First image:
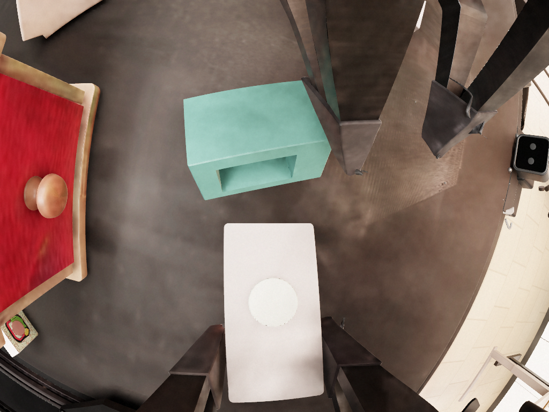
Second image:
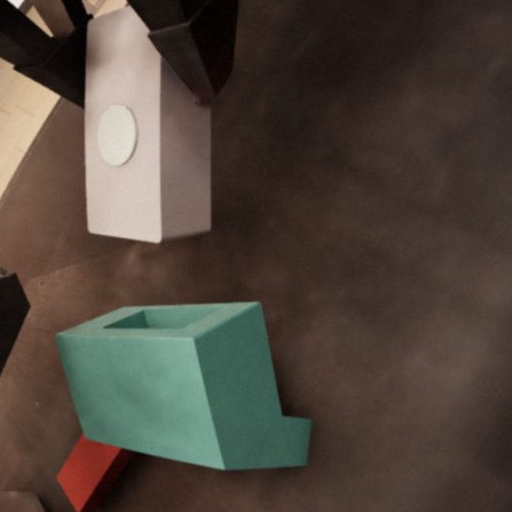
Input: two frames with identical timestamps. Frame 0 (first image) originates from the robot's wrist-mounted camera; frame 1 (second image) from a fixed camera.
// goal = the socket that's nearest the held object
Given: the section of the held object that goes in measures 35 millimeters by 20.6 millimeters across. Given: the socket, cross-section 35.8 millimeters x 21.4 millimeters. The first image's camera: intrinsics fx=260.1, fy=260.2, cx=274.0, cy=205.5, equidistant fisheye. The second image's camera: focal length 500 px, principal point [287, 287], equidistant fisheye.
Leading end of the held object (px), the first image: [266, 230]
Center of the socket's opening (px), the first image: [257, 174]
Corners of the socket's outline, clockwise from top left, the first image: [215, 170], [297, 154], [292, 178], [222, 192]
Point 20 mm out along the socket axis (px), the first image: [267, 213]
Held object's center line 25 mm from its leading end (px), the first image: [269, 290]
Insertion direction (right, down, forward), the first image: [-0.24, -0.90, 0.36]
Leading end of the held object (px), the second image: [147, 233]
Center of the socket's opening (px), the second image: [160, 318]
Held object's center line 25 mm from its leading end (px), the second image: [145, 151]
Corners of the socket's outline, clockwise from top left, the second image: [100, 328], [144, 309], [224, 307], [181, 328]
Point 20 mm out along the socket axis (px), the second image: [147, 256]
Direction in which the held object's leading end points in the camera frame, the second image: [-0.02, 0.96, 0.27]
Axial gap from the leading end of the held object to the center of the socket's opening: 27.2 mm
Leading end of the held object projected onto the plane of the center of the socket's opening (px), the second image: [164, 317]
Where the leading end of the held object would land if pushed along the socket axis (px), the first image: [253, 175]
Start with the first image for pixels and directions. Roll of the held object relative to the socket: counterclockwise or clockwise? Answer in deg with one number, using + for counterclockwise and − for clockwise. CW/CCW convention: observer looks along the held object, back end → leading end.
-5
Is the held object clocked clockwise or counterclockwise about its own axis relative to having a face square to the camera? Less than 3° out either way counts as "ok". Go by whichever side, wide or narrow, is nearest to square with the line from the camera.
Clockwise
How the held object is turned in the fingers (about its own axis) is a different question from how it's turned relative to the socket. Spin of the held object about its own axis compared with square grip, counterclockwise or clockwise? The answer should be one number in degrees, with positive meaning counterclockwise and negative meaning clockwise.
-7
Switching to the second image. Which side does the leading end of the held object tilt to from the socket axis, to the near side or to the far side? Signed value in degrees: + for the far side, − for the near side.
+7
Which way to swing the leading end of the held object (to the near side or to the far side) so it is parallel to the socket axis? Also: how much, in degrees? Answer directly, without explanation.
7° to the near side
